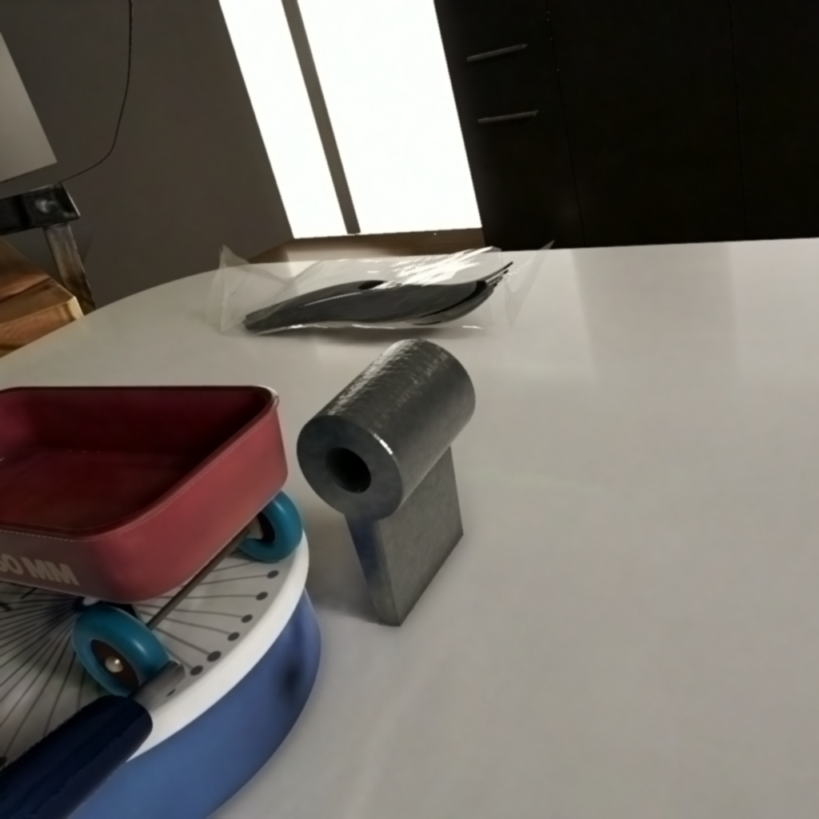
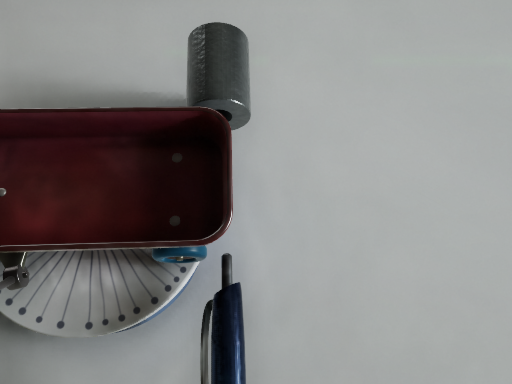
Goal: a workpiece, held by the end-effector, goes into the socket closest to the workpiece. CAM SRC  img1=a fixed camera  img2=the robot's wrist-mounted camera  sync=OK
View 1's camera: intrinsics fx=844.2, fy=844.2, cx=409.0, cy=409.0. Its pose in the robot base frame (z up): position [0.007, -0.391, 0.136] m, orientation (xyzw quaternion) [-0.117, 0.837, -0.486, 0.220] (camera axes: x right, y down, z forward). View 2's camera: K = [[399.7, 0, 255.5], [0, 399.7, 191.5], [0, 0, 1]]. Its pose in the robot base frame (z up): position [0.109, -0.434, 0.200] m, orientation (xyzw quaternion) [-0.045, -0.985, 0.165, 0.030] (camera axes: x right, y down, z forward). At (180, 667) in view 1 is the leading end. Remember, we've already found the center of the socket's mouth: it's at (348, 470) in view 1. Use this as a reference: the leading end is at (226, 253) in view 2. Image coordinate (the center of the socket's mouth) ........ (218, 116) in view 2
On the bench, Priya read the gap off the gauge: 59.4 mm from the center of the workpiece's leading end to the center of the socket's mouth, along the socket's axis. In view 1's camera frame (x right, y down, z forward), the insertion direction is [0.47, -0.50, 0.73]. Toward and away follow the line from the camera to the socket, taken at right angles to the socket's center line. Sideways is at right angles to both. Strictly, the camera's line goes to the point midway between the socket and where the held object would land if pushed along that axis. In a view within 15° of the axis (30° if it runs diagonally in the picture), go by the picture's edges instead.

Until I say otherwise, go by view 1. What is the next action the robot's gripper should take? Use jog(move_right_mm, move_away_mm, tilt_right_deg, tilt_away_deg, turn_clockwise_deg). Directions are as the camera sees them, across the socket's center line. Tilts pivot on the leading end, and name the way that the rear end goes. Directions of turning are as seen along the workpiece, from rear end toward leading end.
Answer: jog(-2.1, 2.0, 6, 5, 0)

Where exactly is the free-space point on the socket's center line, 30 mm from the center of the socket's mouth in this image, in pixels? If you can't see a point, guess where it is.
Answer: (268, 554)

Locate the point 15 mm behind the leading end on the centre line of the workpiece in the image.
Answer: (112, 726)

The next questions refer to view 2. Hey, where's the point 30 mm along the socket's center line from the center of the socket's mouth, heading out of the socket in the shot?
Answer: (218, 181)

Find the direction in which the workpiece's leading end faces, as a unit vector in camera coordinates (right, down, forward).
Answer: [-0.05, -0.89, 0.45]

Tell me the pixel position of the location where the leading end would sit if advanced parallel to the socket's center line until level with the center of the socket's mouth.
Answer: (225, 117)

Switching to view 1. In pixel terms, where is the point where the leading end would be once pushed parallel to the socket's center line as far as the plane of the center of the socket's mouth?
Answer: (359, 472)
